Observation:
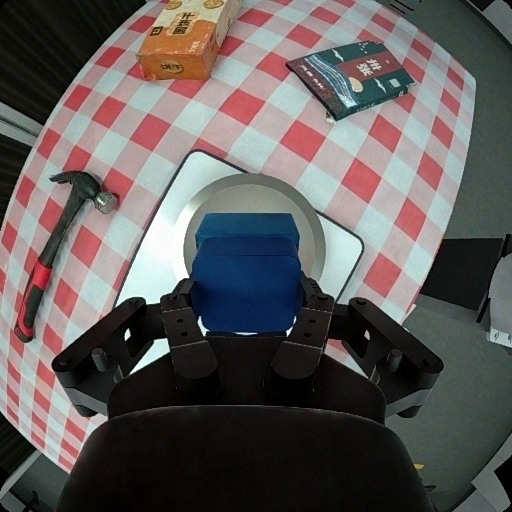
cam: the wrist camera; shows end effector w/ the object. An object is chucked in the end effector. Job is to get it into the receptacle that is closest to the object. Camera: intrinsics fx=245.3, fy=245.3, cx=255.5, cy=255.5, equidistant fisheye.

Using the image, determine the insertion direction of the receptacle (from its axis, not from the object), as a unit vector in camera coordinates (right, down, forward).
[-0.02, -0.05, 1.00]

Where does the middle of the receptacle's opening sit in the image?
[248, 250]

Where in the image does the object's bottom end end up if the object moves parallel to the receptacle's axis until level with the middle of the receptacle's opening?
[248, 249]

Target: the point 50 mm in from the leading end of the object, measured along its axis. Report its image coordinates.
[247, 290]

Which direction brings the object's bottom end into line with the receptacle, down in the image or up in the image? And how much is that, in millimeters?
Down, 0.6 mm

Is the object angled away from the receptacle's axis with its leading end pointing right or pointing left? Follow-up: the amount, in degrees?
Right, 1°

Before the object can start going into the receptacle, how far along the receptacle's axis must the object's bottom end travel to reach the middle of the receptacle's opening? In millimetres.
Can't tell exactly from nearly end-on: roughly 4 to 26 mm. A look from the side would settle it.

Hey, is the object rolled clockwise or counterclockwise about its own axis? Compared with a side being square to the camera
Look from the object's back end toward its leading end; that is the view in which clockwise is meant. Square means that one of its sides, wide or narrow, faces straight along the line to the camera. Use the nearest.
Counterclockwise

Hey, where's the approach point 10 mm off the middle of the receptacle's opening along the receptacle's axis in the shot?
[248, 250]

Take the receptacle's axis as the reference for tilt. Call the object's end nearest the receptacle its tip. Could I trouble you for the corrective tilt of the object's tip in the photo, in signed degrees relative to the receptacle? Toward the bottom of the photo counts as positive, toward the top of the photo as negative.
+28°

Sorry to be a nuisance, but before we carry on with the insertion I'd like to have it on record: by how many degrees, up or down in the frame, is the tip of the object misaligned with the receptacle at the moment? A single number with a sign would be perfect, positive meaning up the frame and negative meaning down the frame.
+28°

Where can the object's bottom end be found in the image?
[248, 250]
